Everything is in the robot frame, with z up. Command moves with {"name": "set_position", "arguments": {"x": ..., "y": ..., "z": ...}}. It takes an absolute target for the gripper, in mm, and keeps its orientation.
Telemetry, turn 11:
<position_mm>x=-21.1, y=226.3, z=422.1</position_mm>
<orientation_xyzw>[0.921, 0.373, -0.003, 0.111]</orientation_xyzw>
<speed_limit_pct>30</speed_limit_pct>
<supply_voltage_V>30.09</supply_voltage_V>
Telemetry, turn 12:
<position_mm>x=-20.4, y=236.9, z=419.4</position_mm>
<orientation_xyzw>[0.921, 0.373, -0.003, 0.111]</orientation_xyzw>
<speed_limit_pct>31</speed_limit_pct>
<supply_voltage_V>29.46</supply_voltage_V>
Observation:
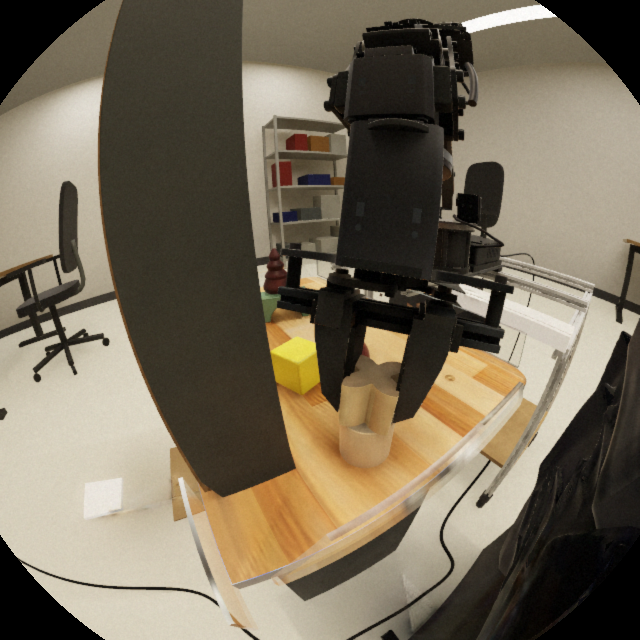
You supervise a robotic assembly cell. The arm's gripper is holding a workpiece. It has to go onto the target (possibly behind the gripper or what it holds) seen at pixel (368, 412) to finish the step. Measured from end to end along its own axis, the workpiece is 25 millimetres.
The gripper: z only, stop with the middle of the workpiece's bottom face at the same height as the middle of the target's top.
{"name": "set_position", "arguments": {"x": -20.4, "y": 236.9, "z": 417.6}}
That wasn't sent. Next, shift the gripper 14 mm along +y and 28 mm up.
{"name": "set_position", "arguments": {"x": -20.4, "y": 250.9, "z": 447.4}}
